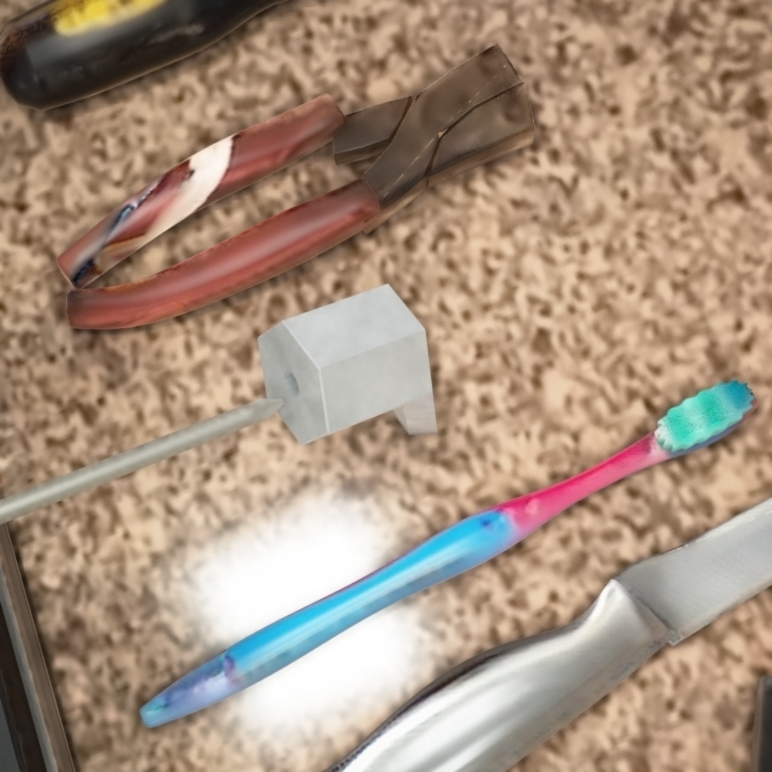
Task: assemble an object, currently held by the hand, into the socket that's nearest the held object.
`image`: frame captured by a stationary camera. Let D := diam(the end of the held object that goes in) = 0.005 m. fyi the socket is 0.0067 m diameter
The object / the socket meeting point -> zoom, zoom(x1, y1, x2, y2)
zoom(170, 300, 340, 470)
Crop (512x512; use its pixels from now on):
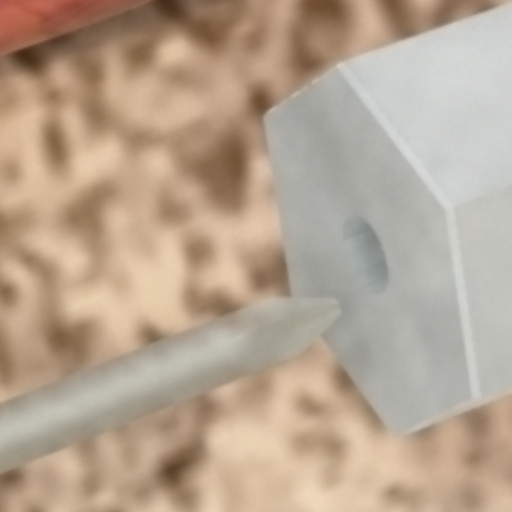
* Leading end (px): (338, 305)
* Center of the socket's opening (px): (365, 254)
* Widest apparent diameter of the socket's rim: 84 px
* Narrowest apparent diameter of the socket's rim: 36 px
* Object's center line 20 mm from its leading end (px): (103, 398)
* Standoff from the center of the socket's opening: 0.0048 m
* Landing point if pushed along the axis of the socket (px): (390, 285)

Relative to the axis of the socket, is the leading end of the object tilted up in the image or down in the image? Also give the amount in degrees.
Up, 1 degree

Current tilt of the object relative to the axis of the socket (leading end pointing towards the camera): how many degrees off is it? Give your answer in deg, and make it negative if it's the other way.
+7

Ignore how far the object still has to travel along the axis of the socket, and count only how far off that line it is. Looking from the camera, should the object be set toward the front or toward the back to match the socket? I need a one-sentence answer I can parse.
It should be set toward the back.
